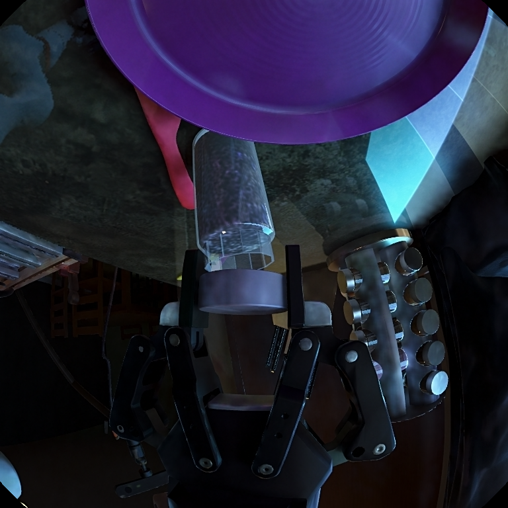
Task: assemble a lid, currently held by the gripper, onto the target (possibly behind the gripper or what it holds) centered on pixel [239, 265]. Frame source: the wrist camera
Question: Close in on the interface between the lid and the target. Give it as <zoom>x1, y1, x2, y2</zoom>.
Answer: <zoom>170, 200, 320, 350</zoom>
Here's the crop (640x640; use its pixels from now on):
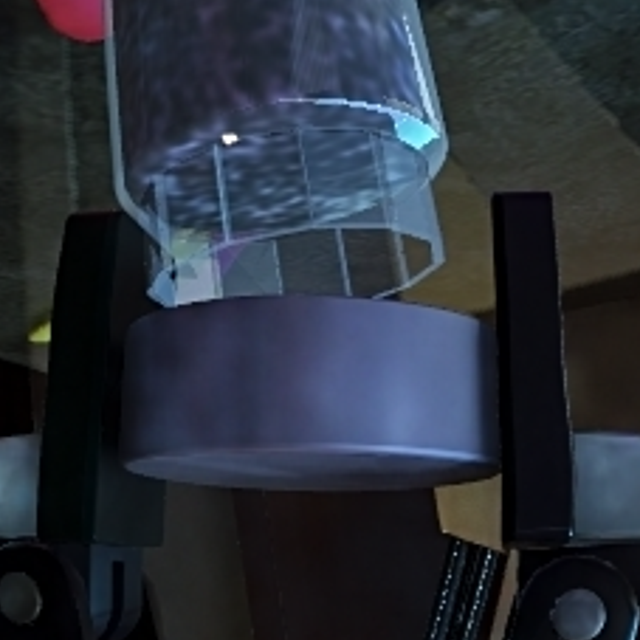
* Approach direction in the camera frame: [-0.16, -0.93, 0.33]
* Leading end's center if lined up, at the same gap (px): (309,355)
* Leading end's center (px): (314,344)
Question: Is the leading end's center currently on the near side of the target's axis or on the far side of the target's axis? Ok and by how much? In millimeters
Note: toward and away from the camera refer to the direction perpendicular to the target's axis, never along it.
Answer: Near side, 5 mm
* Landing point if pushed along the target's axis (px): (301,266)
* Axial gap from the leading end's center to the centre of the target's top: 10 mm
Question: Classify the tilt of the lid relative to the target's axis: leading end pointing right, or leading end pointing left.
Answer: Right
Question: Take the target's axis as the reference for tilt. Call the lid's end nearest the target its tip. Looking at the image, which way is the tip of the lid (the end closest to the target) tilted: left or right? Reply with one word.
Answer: right
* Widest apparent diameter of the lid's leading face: 376 px
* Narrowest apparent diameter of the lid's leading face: 87 px
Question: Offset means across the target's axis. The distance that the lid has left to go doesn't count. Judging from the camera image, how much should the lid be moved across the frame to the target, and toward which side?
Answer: 1 mm toward the left
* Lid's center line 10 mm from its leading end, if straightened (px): (328,430)
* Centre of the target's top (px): (297,278)
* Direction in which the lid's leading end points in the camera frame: [0.01, -0.94, 0.34]
